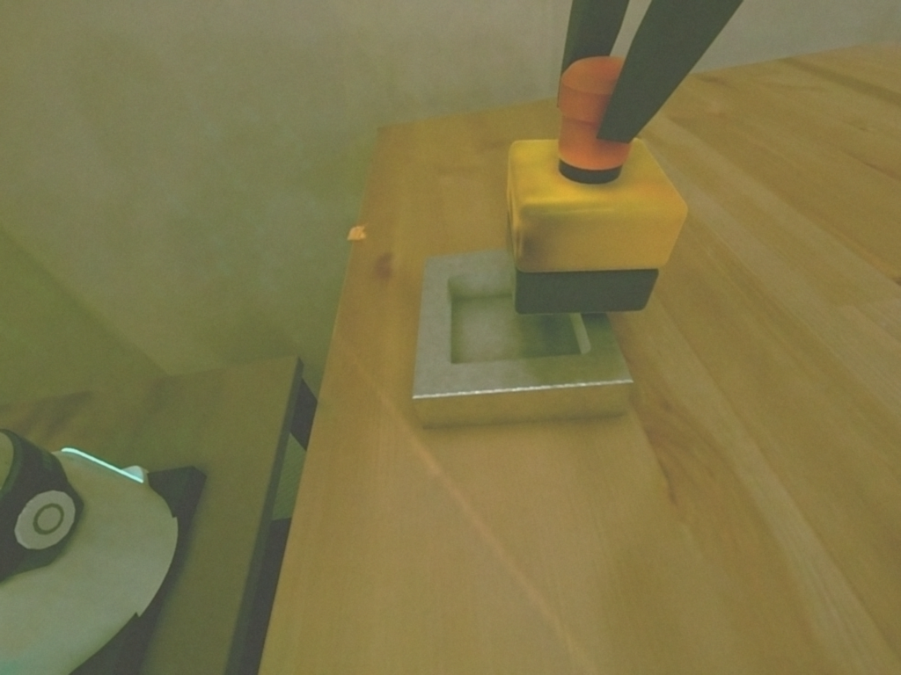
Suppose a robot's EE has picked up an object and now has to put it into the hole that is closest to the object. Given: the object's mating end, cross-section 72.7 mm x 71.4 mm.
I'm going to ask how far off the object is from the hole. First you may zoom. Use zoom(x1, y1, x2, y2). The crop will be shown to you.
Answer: zoom(310, 0, 780, 470)
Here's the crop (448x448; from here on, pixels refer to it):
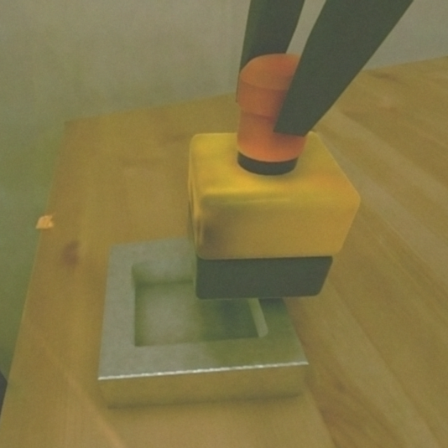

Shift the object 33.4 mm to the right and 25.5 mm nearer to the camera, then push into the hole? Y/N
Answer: No. That move goes the wrong way. Tilt the object's back end 3.6° to the left, pivoting on its bottom. Shift the object 33.4 mm to the left and 25.5 mm nearer to the camera. Then guide it straight in.

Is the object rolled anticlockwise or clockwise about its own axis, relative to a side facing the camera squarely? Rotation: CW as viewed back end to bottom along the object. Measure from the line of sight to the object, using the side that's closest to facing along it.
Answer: anticlockwise

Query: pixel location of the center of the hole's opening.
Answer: (191, 294)

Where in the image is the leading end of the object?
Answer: (246, 261)

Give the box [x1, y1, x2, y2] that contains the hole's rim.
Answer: [129, 251, 270, 347]

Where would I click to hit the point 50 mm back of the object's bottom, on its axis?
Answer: (260, 188)

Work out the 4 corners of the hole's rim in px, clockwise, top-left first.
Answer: (131, 263), (242, 251), (270, 336), (129, 347)

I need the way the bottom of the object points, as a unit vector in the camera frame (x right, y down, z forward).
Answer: [0.08, 0.67, 0.74]

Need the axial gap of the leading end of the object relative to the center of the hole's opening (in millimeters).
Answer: 6.4 mm

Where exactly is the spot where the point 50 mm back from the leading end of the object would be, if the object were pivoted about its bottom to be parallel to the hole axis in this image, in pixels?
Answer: (254, 187)

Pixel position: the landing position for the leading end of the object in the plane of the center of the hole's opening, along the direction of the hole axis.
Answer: (246, 269)

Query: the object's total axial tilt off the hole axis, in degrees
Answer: 3.7°
